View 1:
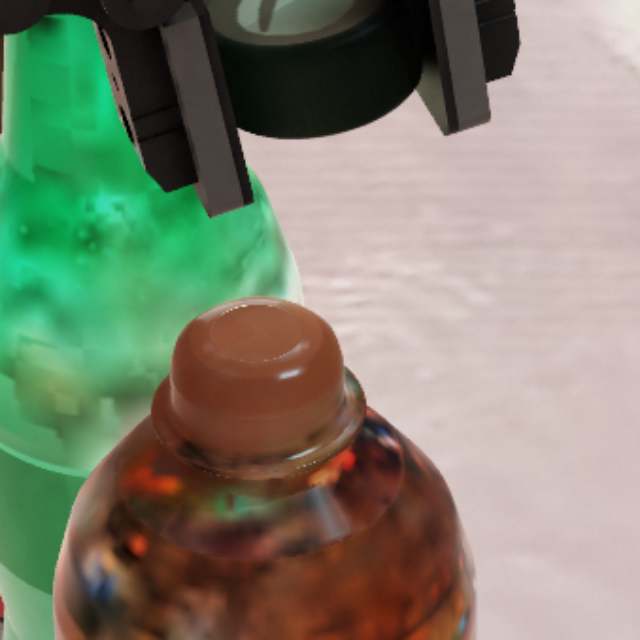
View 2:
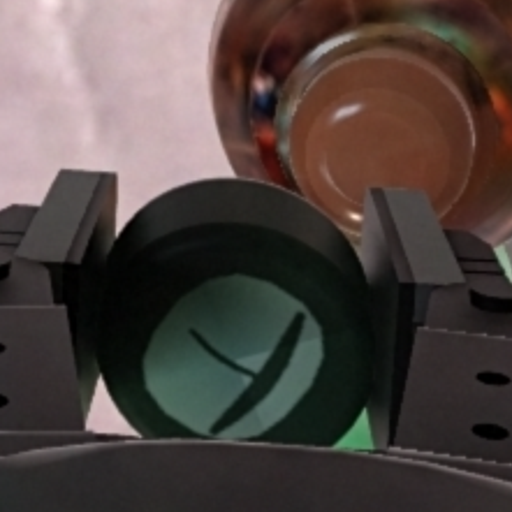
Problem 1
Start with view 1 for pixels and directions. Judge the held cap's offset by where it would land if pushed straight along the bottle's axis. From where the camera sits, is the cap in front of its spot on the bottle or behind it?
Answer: behind

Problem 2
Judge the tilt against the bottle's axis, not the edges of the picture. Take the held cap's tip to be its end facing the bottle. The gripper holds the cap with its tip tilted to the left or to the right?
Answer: The tip is tilted to the right.

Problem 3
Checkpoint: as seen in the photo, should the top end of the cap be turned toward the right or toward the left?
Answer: right

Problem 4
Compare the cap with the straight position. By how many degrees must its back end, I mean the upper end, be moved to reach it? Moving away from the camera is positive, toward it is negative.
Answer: -3°

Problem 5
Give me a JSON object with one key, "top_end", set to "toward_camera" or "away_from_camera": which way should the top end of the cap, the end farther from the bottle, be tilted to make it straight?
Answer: {"top_end": "toward_camera"}

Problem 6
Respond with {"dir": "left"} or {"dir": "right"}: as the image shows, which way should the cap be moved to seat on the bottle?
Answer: {"dir": "left"}

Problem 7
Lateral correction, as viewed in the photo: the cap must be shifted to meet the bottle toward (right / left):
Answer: Left

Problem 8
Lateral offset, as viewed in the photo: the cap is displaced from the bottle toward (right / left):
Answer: Right
